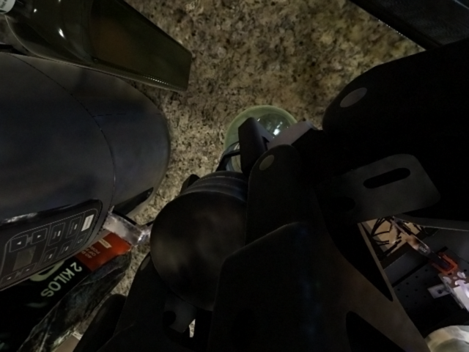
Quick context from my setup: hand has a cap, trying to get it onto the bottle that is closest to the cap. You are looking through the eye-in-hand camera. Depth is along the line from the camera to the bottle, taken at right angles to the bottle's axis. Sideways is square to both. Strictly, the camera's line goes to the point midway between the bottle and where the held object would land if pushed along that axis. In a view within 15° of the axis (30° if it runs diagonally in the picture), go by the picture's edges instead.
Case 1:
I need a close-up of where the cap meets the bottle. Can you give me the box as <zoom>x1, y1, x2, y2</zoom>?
<zoom>140, 130, 310, 300</zoom>
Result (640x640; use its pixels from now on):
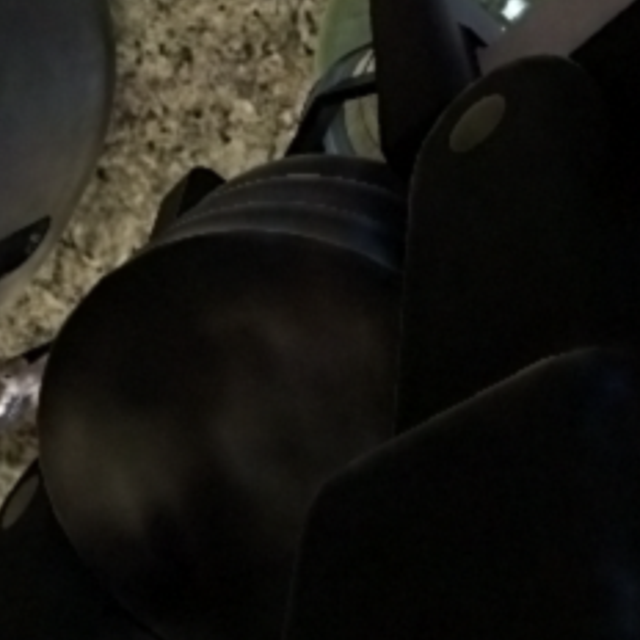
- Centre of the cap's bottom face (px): (340,335)
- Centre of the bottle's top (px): (380,181)
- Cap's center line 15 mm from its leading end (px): (284,451)
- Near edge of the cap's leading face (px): (436,179)
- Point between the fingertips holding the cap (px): (353,140)
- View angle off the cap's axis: 30 degrees
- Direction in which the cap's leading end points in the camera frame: [0.20, -0.27, 0.94]
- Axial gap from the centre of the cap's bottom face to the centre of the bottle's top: 3.25 cm
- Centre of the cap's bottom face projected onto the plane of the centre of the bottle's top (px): (403,211)
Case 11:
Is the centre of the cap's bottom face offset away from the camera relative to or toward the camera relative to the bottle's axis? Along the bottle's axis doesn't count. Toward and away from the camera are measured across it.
Away
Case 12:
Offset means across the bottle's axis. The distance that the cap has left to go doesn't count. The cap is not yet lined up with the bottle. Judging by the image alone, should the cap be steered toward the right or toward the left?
Toward the left
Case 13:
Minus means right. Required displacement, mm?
4.1 mm
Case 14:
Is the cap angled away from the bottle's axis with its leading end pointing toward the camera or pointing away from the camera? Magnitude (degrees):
Toward, 1 degree
